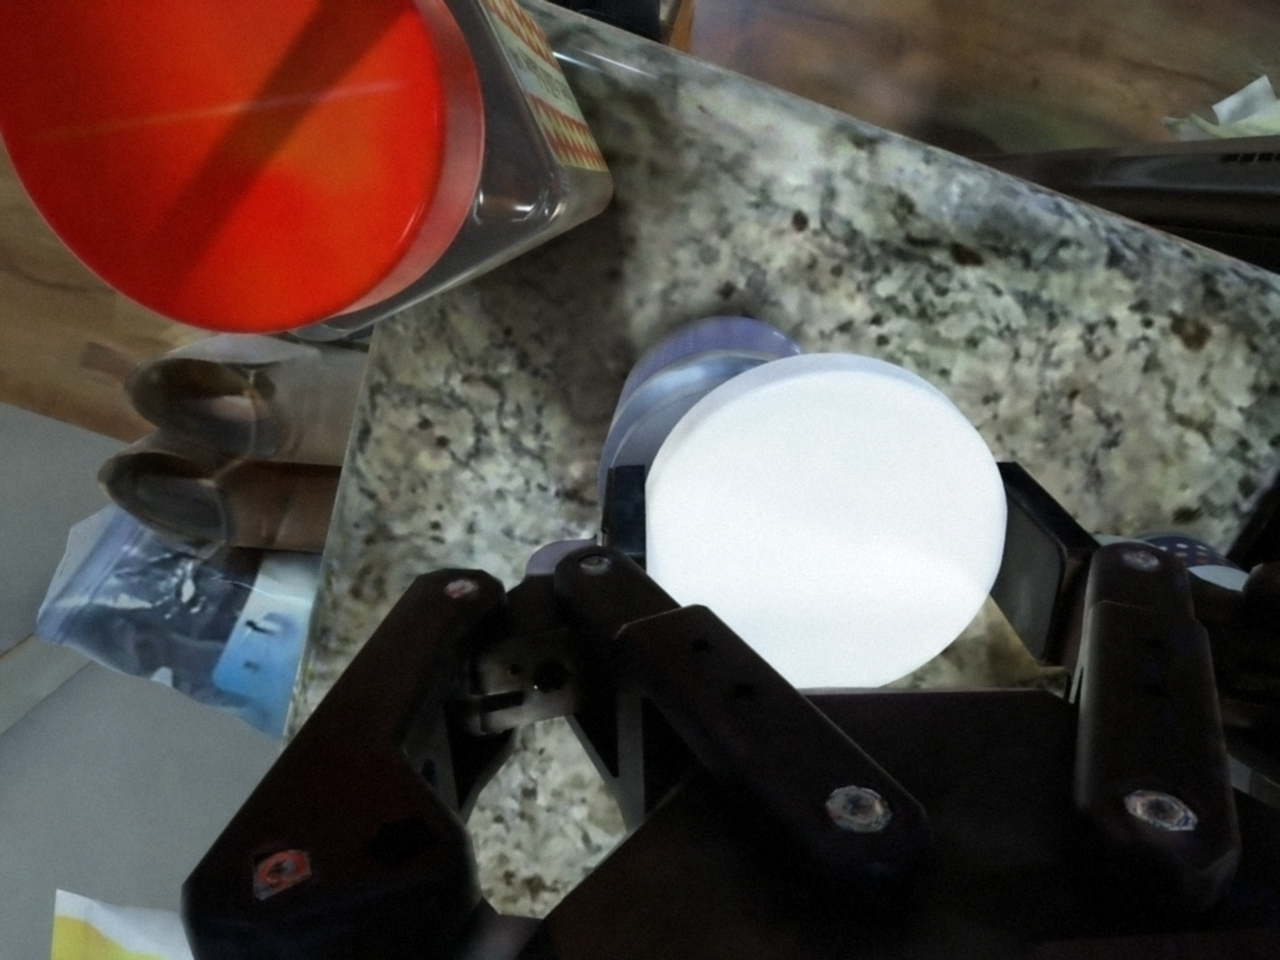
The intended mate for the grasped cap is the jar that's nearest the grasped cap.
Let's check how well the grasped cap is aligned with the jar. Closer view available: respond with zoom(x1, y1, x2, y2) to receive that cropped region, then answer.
zoom(440, 180, 1070, 810)
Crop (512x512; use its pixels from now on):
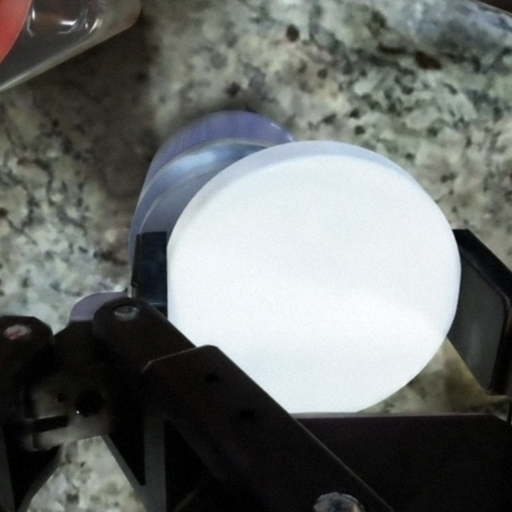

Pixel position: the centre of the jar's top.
x=237, y=271

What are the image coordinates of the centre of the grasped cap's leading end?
x=302, y=278

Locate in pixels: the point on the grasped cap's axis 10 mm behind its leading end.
x=310, y=297

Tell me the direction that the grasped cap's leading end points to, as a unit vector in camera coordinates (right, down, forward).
[0.02, -0.38, 0.93]

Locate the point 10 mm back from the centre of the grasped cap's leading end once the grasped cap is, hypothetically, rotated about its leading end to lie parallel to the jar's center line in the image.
x=309, y=295

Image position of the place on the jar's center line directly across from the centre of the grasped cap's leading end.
x=243, y=312

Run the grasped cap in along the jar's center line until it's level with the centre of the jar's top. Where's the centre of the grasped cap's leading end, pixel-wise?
x=288, y=241

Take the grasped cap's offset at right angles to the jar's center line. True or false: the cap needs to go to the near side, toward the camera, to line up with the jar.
False

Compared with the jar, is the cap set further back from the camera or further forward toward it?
Further forward

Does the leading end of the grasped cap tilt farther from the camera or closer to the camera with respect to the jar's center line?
closer

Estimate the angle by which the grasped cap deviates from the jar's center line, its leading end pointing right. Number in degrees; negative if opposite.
-1.1
